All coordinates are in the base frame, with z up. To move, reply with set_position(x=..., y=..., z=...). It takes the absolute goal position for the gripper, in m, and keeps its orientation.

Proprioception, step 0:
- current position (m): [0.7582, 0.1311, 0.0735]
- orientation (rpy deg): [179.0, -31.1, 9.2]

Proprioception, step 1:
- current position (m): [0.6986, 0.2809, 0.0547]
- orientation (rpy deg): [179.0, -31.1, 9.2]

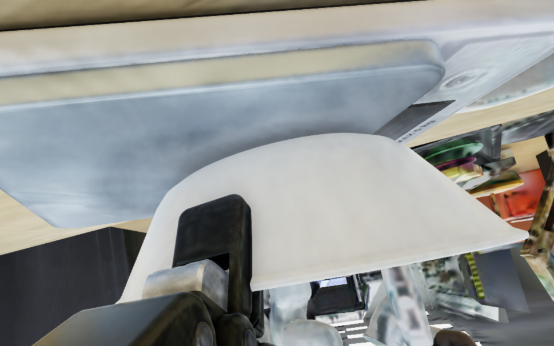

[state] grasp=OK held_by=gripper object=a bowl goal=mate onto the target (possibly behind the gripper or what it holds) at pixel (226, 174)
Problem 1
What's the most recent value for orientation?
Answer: [179.0, -31.1, 9.2]
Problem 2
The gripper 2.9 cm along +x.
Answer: set_position(x=0.7276, y=0.2809, z=0.0547)
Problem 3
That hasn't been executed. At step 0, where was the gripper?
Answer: [0.7582, 0.1311, 0.0735]
